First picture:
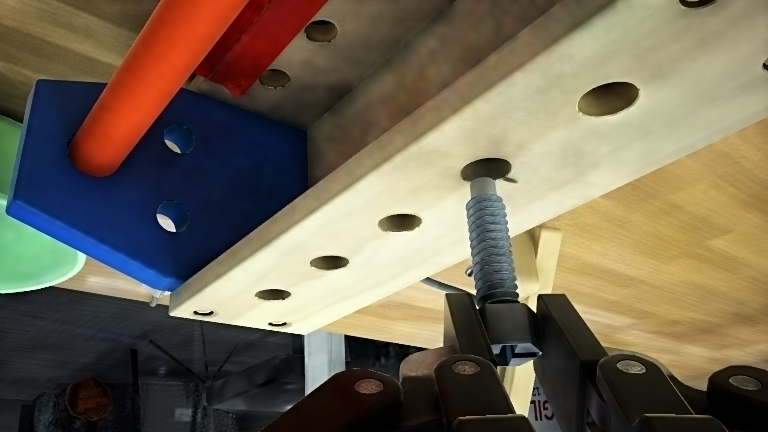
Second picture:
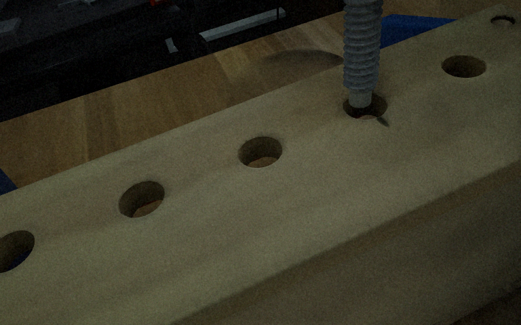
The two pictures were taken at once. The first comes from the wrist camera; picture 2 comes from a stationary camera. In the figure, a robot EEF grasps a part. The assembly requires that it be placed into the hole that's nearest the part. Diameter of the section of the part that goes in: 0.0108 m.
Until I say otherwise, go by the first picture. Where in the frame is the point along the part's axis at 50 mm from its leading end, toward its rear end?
(504, 350)
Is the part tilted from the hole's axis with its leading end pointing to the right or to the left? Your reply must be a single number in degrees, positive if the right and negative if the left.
1
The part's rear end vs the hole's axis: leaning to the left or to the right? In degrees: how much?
left, 1°
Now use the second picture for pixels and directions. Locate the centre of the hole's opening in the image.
(365, 105)
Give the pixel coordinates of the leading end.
(359, 102)
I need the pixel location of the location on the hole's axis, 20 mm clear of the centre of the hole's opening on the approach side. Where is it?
(367, 54)
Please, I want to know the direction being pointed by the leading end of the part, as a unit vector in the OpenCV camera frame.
[0.13, 0.75, 0.64]
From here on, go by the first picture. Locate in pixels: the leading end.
(482, 183)
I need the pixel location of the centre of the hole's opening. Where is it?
(486, 171)
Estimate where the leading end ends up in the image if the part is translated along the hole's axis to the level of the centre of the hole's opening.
(481, 175)
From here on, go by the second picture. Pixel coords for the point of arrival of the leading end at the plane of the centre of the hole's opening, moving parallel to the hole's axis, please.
(359, 108)
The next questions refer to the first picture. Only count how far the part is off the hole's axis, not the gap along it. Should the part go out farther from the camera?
No
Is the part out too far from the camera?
Yes
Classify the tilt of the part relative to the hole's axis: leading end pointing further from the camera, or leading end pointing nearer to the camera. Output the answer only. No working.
further
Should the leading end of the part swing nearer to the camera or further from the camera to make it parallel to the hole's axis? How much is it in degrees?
nearer, 6°
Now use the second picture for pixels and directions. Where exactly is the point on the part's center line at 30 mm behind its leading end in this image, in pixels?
(362, 14)
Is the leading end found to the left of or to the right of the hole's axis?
left
